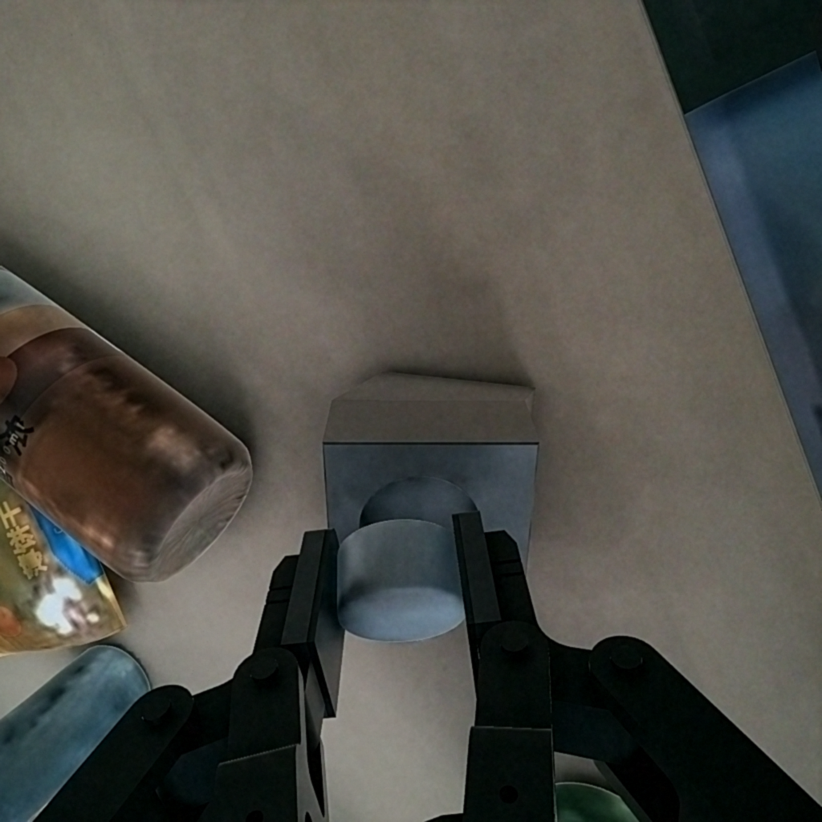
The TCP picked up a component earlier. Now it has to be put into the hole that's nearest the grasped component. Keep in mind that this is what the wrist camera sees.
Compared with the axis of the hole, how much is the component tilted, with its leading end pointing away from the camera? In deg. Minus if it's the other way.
-23.3
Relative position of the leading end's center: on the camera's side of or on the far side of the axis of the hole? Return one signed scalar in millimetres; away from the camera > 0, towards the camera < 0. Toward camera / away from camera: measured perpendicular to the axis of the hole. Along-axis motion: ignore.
-9.5
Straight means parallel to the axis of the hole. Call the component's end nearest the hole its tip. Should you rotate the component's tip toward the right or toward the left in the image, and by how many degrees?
Toward the right, 3.6°
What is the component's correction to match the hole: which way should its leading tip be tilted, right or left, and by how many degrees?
Right, 3.6 degrees
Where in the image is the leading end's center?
(399, 549)
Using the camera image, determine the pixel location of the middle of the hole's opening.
(419, 527)
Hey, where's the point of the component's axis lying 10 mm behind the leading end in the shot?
(401, 588)
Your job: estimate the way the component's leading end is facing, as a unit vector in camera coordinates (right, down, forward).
[-0.07, -0.76, 0.64]
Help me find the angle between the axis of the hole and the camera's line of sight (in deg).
36.4
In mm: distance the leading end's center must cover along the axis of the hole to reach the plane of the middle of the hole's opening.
21.8 mm
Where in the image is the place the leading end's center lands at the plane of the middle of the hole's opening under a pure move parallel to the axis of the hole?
(400, 498)
